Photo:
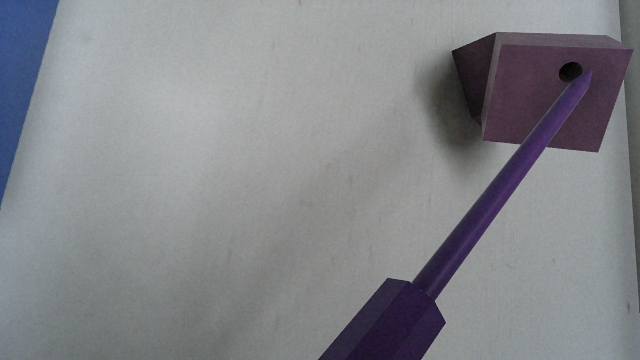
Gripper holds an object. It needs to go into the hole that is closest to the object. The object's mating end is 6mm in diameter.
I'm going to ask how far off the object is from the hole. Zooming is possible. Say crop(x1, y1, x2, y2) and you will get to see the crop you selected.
crop(510, 10, 640, 140)
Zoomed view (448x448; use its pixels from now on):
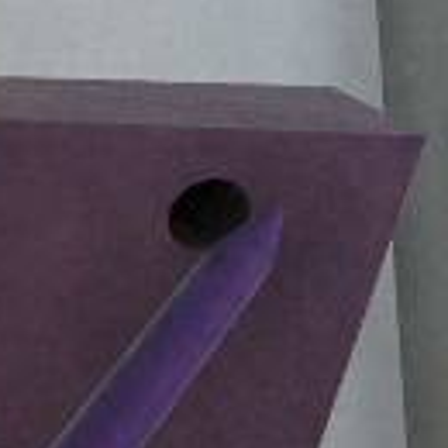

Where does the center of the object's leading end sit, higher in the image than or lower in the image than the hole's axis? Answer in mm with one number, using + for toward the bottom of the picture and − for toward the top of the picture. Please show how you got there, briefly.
Leading end at x=275, y=212, hole at x=208, y=214
Gap along the axis ≈ 12.4 mm
Pushed straight in, it lands at x=248, y=188
Its miss has a component of 29.2 px toward the top of the picture
Scale that way ≈ 9.16 px/mm
Offset = 29.2 / 9.16 = 3.2 mm
Answer: -3.2

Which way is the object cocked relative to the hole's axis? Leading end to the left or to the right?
Right

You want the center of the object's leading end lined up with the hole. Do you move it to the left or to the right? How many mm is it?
3.2 mm left

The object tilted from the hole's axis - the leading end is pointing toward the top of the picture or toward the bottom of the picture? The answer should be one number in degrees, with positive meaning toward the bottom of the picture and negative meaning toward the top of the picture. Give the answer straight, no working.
-13
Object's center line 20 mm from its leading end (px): x=214, y=292
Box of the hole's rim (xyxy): [167, 178, 250, 250]
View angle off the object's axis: 25°
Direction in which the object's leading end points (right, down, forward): [0.66, -0.54, 0.52]
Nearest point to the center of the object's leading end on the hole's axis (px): x=232, y=240
